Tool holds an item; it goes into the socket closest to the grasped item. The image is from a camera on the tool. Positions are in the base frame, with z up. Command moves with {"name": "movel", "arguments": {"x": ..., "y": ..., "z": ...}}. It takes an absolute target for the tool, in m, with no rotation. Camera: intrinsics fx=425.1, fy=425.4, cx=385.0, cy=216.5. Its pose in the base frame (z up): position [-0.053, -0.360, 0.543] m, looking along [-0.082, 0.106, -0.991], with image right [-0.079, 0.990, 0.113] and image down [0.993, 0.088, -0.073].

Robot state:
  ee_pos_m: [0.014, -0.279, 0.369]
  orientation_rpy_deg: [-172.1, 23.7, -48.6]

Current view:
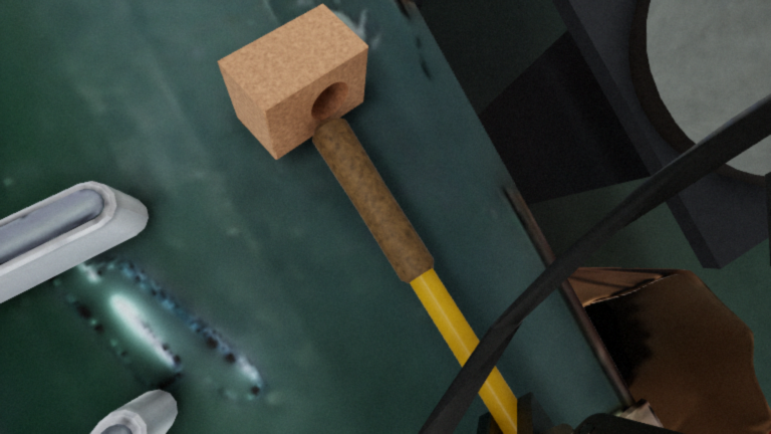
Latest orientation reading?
[-172.1, 23.7, -48.6]
